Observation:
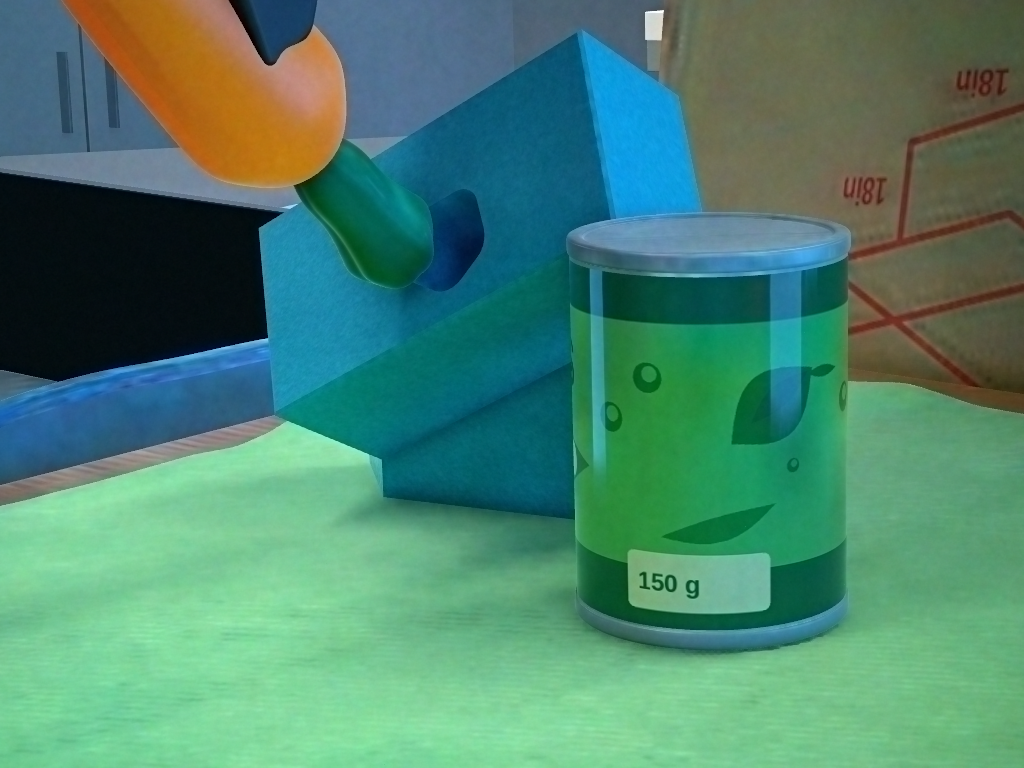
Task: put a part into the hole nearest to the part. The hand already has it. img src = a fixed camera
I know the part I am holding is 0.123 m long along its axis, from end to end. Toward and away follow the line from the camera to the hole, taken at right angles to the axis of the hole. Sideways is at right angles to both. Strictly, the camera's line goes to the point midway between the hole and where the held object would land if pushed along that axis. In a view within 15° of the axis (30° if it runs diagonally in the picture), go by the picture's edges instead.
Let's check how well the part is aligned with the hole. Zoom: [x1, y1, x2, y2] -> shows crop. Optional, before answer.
[130, 0, 590, 460]
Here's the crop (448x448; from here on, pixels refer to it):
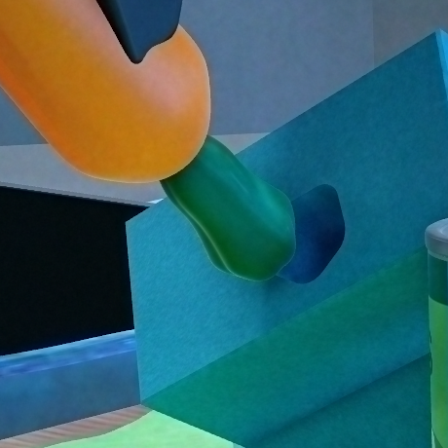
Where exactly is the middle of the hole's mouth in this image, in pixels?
[307, 234]
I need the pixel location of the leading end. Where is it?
[273, 258]
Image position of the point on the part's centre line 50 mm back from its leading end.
[109, 71]
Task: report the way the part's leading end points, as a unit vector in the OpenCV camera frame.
[0.51, 0.58, 0.63]
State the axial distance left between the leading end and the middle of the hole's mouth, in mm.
4.7 mm
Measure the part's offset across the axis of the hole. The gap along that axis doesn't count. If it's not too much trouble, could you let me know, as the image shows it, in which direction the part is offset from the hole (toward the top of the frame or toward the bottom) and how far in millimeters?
Toward the bottom of the frame, 6.7 mm
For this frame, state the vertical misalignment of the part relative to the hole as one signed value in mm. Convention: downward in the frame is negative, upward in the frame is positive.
-6.7 mm
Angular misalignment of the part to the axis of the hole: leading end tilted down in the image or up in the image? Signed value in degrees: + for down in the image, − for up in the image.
17
